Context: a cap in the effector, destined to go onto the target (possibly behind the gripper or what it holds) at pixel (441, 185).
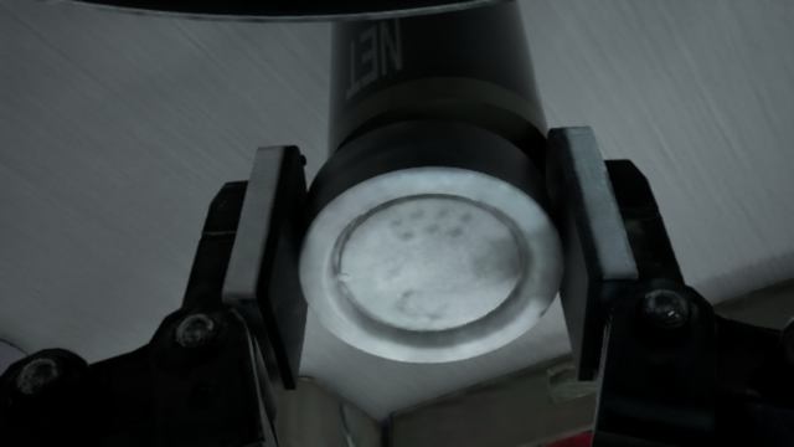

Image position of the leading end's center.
x=427, y=223
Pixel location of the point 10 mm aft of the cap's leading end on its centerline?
x=429, y=264
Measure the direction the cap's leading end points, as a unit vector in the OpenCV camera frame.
[-0.01, -0.65, 0.76]
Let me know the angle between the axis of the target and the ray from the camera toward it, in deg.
48°
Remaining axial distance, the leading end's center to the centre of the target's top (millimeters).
11 mm
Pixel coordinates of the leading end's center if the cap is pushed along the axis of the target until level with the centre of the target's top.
x=423, y=173
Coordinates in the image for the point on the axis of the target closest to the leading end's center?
x=445, y=234
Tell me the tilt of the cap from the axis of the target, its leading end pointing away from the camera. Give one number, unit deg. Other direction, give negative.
10
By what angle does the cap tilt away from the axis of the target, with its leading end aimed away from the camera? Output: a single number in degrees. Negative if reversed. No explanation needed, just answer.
10
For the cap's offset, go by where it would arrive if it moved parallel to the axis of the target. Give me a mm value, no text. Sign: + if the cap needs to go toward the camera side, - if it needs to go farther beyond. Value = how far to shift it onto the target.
-3
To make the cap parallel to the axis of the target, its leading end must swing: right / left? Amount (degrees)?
0°
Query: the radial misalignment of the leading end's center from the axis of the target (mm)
4 mm
